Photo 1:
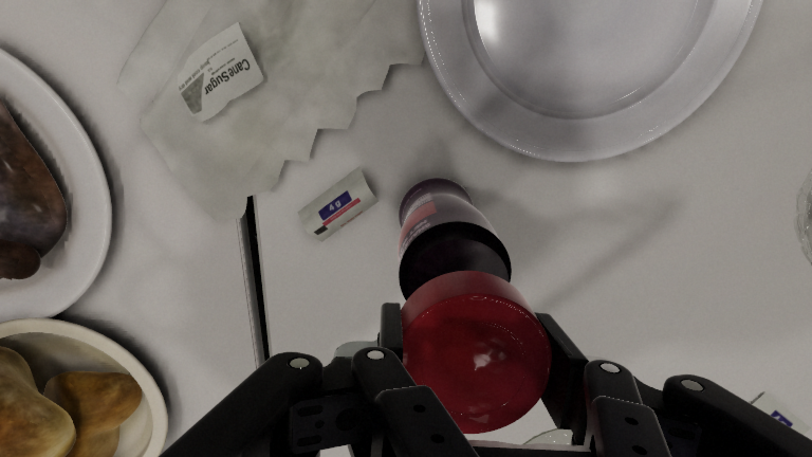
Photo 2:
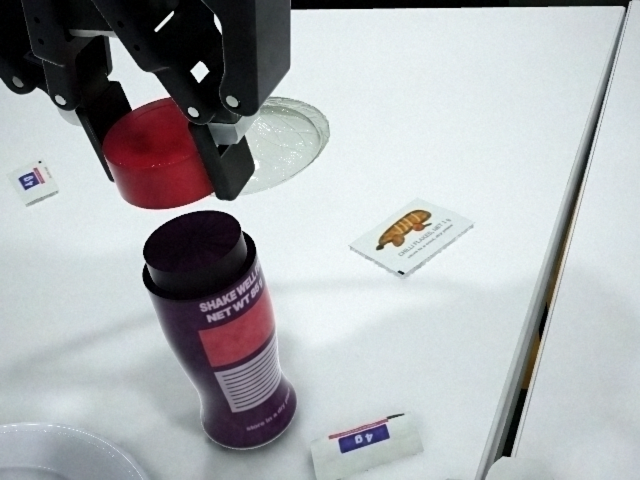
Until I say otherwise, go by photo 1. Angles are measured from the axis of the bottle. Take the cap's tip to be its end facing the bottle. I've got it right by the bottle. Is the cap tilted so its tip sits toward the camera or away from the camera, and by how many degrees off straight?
Tip away from the camera, 3°
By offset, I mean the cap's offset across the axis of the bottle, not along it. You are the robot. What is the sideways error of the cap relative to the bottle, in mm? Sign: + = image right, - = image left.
-3 mm
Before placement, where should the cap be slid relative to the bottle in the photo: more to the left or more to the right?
It should be slid more to the right.
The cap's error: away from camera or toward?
Away from the camera.
